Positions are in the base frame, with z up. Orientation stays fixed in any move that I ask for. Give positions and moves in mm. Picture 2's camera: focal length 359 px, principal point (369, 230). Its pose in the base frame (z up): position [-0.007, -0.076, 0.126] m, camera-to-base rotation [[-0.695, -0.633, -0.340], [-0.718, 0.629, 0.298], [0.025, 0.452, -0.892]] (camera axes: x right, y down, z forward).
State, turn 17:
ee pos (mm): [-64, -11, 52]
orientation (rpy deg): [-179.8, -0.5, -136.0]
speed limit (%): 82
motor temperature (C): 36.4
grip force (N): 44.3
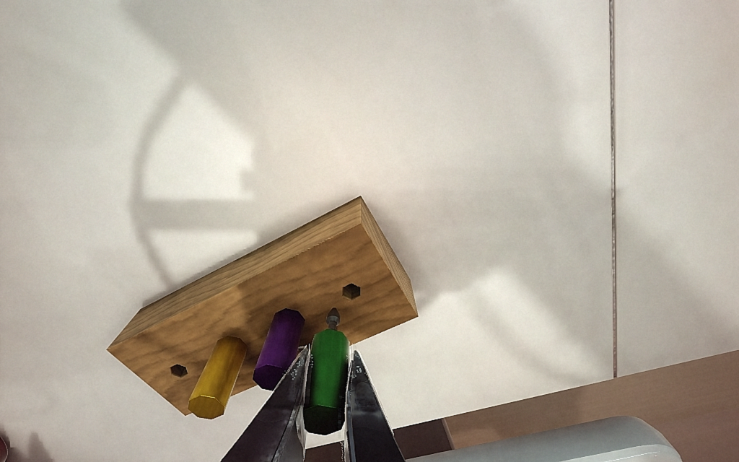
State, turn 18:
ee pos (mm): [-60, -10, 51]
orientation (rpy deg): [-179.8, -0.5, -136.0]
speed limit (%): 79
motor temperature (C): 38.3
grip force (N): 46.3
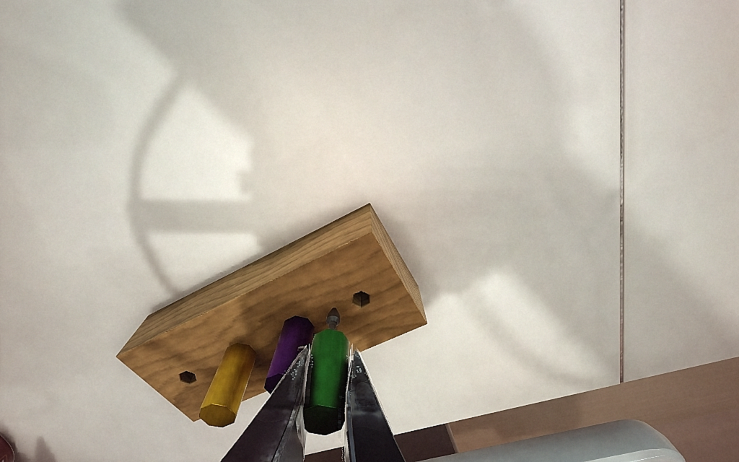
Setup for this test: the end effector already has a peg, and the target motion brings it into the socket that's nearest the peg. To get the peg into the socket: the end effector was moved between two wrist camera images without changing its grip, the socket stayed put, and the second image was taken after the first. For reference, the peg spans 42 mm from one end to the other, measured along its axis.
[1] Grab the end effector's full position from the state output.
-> [-60, -10, 51]
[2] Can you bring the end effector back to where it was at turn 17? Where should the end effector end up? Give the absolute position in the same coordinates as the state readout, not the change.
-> [-64, -11, 52]
